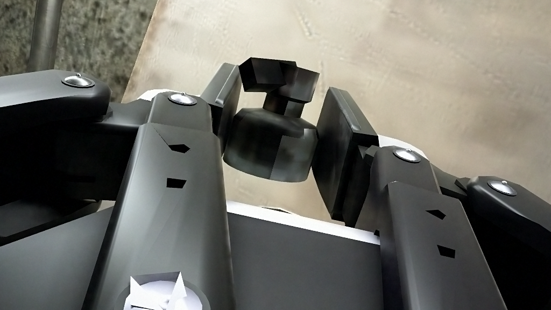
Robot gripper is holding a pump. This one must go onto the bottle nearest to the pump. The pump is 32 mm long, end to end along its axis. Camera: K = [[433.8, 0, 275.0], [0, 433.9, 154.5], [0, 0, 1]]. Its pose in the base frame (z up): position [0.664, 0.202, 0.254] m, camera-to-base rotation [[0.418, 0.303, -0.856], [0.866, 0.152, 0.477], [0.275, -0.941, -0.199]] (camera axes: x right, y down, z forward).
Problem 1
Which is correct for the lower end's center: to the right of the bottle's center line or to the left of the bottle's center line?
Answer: left
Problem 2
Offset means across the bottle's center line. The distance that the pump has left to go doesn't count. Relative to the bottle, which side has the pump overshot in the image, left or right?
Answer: Left
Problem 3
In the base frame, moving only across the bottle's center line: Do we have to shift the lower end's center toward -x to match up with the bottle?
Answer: no
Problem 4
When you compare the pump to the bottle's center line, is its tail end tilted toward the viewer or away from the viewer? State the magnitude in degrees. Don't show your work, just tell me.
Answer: 1 degree away
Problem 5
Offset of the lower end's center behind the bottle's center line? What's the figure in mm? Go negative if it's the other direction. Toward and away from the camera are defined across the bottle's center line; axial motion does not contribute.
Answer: 0.0
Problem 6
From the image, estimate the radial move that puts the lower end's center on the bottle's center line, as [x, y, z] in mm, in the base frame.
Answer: [4.5, 7.6, 0.0]
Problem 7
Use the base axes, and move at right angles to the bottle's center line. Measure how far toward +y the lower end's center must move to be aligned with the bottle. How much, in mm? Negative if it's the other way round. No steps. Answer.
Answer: 7.6
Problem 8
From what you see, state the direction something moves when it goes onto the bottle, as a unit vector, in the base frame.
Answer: [0.00, 0.00, -1.00]
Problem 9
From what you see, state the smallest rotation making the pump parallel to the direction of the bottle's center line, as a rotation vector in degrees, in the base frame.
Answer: [1, 1, 0]
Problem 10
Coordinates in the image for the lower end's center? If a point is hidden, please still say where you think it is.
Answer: [265, 169]
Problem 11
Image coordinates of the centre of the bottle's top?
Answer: [281, 219]
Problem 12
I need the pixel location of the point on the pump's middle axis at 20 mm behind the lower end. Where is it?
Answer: [284, 102]
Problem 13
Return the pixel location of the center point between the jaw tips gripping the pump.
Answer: [277, 116]
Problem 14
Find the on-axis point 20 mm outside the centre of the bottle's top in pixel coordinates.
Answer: [301, 155]
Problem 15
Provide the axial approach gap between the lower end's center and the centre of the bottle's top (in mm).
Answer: 13.0
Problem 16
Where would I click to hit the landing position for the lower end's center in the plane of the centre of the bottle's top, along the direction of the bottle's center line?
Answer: [253, 210]
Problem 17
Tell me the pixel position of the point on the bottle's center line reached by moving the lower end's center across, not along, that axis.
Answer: [294, 177]
